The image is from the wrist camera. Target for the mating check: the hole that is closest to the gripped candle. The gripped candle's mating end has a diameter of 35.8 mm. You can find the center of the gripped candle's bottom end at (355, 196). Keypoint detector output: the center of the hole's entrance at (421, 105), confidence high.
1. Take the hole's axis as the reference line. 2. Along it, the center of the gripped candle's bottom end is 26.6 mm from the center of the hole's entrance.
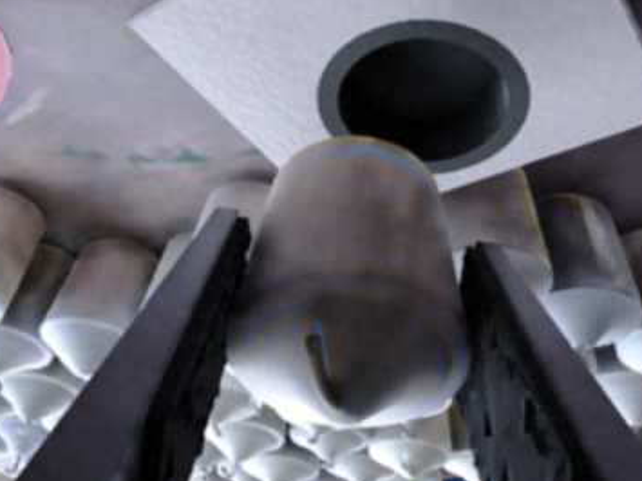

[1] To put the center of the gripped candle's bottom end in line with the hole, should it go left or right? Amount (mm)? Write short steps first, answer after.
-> Leading end at (355, 196), hole at (421, 105)
Gap along the axis ≈ 26.6 mm
Pushed straight in, it lands at (363, 107)
Its miss has a component of 58.1 px left
Scale that way ≈ 4.22 px/mm
Offset = 58.1 / 4.22 = 13.8 mm
=> 13.8 mm right
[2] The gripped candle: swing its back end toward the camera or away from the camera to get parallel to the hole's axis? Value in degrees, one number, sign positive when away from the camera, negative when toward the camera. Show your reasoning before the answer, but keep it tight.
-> If it were straight, the gripped candle would be seen about 52° from end-on
It's seen about 43° from end-on
Its back end leans 52 - 43 = 9° toward the camera, so its leading end points away from the camera
=> 9
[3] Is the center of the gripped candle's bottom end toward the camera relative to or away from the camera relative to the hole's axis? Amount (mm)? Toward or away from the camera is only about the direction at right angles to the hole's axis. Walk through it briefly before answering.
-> Leading end at (355, 196), hole at (421, 105)
Gap along the axis ≈ 26.6 mm
Pushed straight in, it lands at (363, 107)
Its miss has a component of 3.7 px away from the camera
Scale that way ≈ 3.06 px/mm
Offset = 3.7 / 3.06 = 1.2 mm
=> 1.2 mm away
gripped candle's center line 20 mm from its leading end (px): (351, 274)
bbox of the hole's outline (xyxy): [337, 38, 507, 161]
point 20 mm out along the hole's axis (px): (422, 170)
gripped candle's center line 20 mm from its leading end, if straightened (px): (348, 284)
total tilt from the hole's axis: 9°
